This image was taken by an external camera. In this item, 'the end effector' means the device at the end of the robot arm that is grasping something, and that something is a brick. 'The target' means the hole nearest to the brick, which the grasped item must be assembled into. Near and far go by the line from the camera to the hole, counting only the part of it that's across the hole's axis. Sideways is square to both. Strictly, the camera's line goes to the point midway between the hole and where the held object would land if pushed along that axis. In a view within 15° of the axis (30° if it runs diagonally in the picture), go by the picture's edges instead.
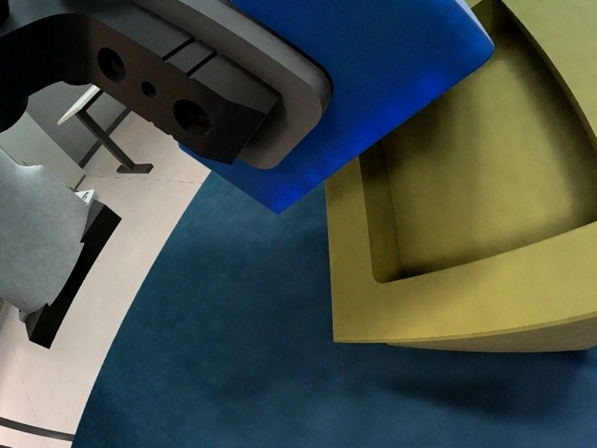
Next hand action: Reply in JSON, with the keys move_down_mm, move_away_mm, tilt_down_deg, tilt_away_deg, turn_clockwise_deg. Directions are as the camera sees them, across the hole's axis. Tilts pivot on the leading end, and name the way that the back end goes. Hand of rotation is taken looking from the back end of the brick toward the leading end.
{"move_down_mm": -0.2, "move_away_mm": -15.5, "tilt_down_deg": 11, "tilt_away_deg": -24, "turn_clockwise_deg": 0}

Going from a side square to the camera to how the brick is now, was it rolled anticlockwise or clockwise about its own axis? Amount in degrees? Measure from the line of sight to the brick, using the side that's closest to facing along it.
clockwise, 26 deg
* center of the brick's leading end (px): (377, 85)
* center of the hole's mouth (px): (447, 131)
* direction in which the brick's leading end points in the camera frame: [0.79, 0.54, 0.28]
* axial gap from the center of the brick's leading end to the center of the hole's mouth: 15 mm
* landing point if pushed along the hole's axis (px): (413, 107)
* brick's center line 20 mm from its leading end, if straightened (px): (313, 50)
